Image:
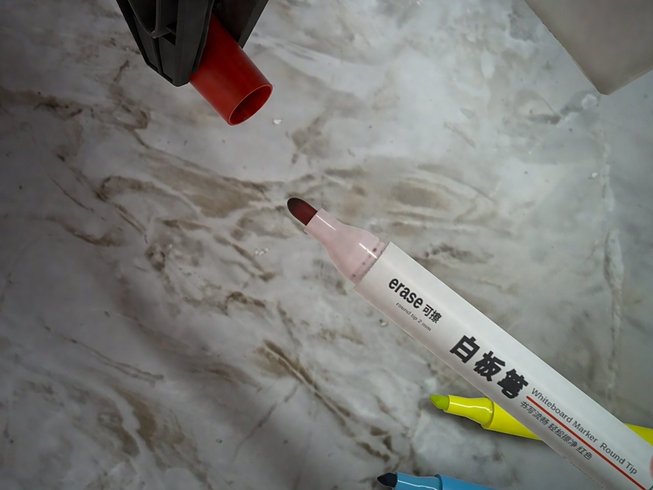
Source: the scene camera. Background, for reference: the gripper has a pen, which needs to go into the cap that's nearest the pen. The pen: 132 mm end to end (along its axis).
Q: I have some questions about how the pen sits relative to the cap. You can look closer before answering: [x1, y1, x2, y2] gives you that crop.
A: [140, 0, 430, 290]
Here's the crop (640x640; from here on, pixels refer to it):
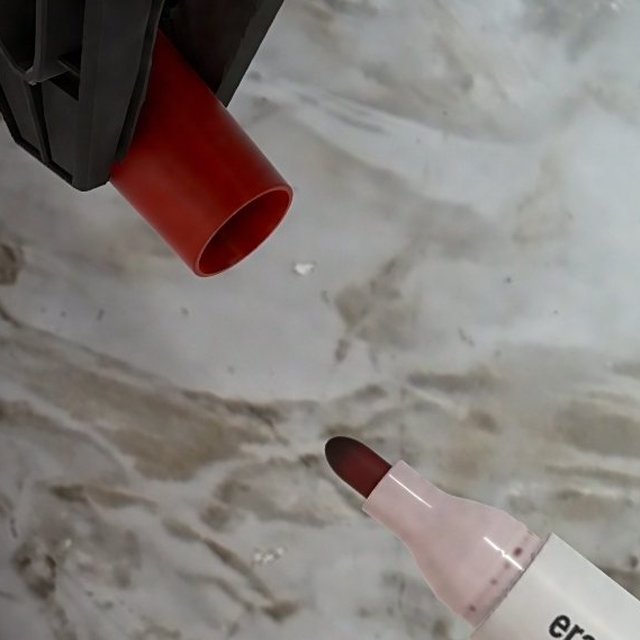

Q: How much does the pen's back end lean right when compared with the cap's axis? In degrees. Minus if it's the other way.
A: +11

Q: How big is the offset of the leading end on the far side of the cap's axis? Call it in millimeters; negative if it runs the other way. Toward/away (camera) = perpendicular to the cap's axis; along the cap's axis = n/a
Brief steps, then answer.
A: Leading end at (327, 441), cap at (244, 232)
Gap along the axis ≈ 26.2 mm
Pushed straight in, it lands at (180, 271)
Its miss has a component of 13.6 px to the near side
Scale that way ≈ 2.89 px/mm
Offset = 13.6 / 2.89 = 4.7 mm
=> -4.7

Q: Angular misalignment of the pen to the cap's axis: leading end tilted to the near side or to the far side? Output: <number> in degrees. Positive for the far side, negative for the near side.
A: -1

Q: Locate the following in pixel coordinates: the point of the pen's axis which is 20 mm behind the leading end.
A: (463, 549)

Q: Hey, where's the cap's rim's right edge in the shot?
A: (286, 195)

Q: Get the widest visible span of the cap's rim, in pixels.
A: 112 px

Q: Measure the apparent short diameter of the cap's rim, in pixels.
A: 37 px

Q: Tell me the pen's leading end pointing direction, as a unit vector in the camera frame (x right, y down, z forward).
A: [-0.78, -0.62, 0.03]

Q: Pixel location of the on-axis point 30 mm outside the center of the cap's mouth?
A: (408, 421)

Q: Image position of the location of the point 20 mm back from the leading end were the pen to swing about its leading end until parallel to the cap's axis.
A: (441, 573)

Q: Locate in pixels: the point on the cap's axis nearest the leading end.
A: (387, 396)
